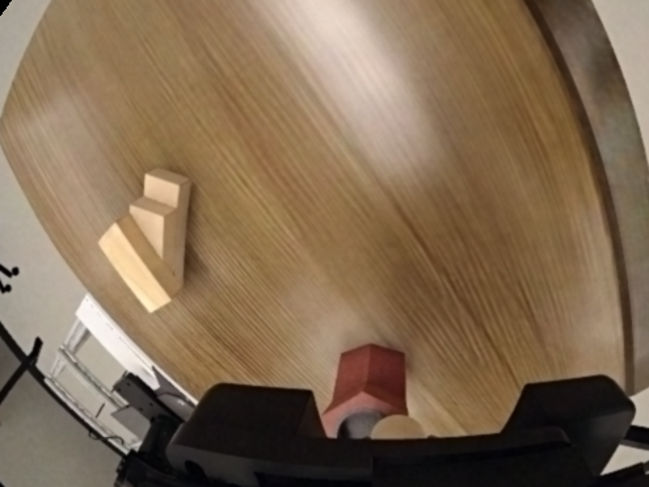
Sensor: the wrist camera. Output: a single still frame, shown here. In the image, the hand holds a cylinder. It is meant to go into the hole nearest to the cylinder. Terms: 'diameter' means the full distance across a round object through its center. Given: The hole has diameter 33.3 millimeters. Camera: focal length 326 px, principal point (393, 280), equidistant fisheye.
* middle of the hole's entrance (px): (365, 438)
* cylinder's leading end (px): (398, 439)
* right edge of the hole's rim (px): (395, 440)
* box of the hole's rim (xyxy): [337, 411, 395, 464]
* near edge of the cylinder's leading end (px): (400, 414)
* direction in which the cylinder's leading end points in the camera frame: [-0.02, 0.00, 1.00]
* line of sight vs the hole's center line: 20°
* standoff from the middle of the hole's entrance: 12.5 mm
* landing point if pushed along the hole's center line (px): (397, 431)

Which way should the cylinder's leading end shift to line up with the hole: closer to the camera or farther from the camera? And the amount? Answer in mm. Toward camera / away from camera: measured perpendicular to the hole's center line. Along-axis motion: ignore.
farther, 5.6 mm

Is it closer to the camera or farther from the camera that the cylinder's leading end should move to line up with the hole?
farther

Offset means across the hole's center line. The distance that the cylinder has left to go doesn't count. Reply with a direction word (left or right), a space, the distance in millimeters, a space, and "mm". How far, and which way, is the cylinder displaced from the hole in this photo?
right 17.6 mm

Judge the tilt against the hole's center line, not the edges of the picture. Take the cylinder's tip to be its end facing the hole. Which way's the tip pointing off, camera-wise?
Toward the camera.

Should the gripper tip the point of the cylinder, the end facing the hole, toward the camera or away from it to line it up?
Away from it
